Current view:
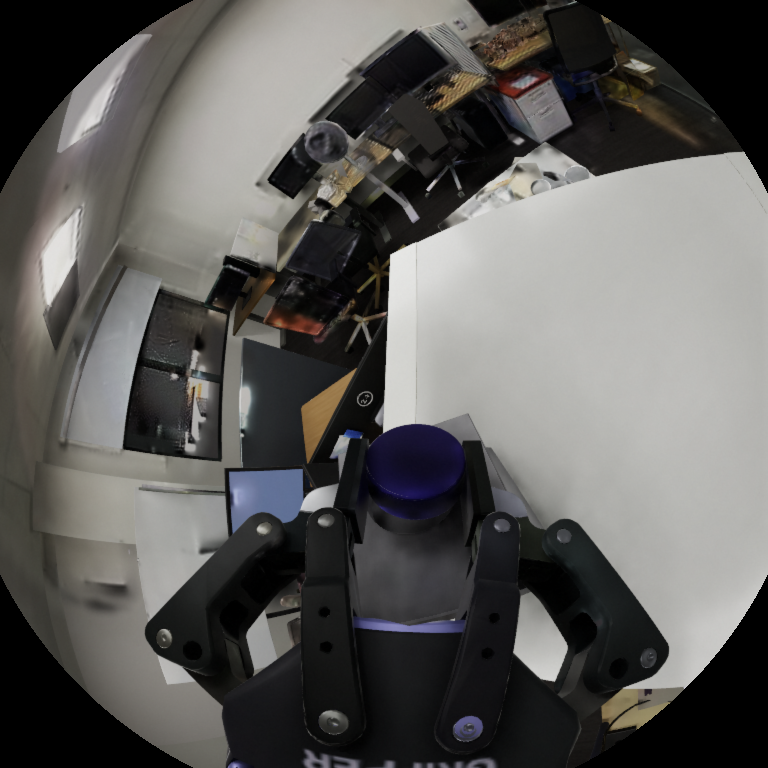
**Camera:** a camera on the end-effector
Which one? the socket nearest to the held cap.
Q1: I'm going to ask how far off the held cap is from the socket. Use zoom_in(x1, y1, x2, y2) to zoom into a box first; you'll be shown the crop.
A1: zoom_in(350, 380, 530, 560)
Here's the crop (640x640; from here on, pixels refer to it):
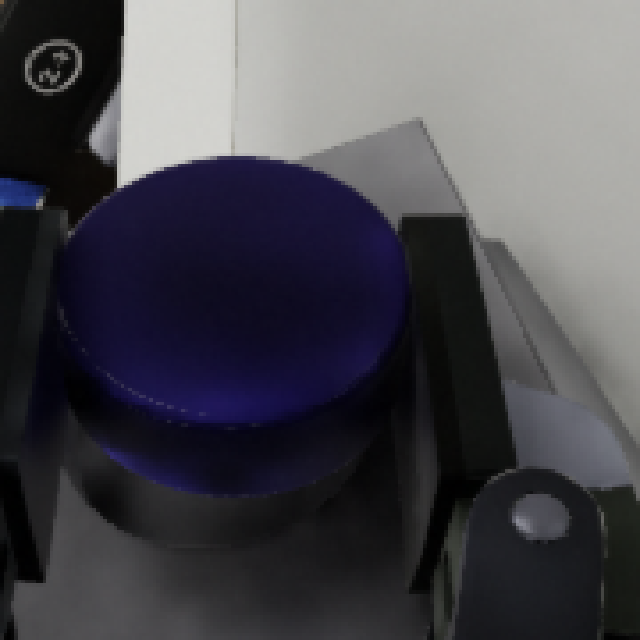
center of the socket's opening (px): (213, 396)
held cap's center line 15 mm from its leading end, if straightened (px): (205, 288)
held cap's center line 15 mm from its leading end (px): (234, 277)
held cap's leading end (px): (232, 355)
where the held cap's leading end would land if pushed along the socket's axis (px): (245, 389)
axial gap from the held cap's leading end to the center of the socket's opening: 8.9 mm

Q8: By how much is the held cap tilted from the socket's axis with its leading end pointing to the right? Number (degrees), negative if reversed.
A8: -13

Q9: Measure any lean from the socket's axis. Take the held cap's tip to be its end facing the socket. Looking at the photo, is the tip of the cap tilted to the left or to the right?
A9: To the left.
